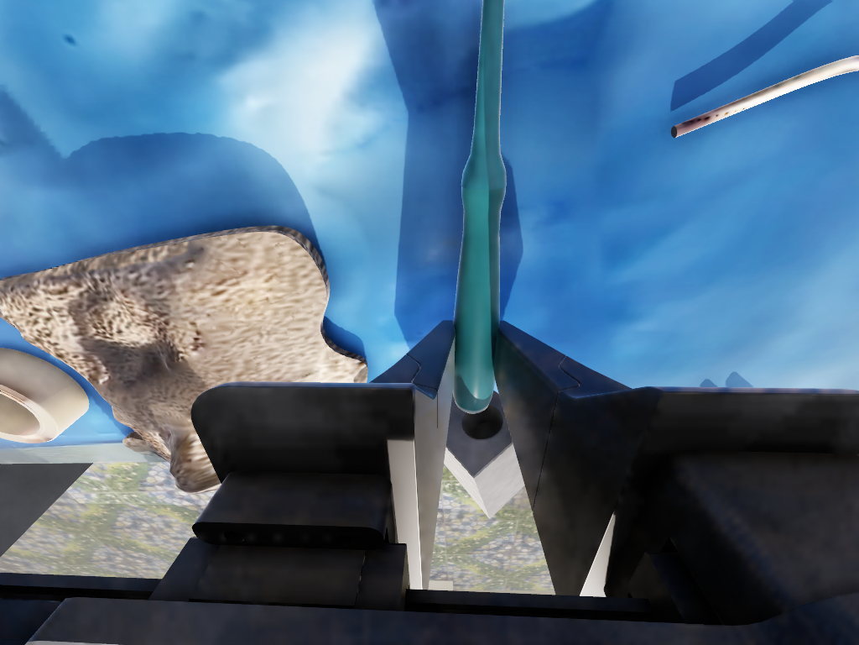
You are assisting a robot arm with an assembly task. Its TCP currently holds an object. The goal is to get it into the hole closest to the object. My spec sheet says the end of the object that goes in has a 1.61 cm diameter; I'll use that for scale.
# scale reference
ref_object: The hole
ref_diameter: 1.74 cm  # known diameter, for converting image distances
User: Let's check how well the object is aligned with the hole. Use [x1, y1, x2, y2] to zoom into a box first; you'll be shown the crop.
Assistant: [370, 250, 560, 440]
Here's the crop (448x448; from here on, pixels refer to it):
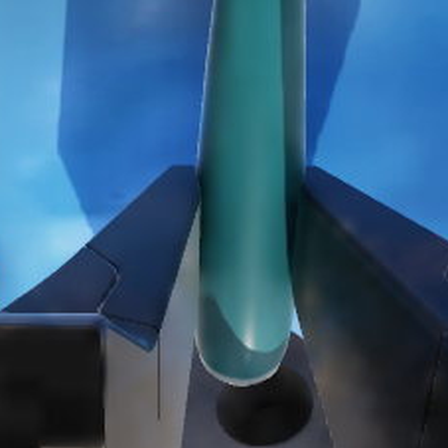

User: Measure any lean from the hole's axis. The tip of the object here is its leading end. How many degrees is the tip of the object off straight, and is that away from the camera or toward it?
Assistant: 3°, away from the camera

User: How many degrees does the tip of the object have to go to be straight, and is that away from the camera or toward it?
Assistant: 3°, toward the camera

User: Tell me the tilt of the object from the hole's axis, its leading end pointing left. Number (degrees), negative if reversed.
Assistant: 14

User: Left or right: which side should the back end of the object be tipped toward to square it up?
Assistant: Left

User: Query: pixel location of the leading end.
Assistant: [239, 360]

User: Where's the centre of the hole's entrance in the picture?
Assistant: [263, 403]

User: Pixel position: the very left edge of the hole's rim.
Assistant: [216, 417]

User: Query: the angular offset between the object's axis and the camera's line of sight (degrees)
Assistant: 41 degrees

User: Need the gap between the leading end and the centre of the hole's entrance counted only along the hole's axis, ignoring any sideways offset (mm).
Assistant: 12.5 mm

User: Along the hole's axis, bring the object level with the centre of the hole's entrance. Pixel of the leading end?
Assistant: [254, 406]
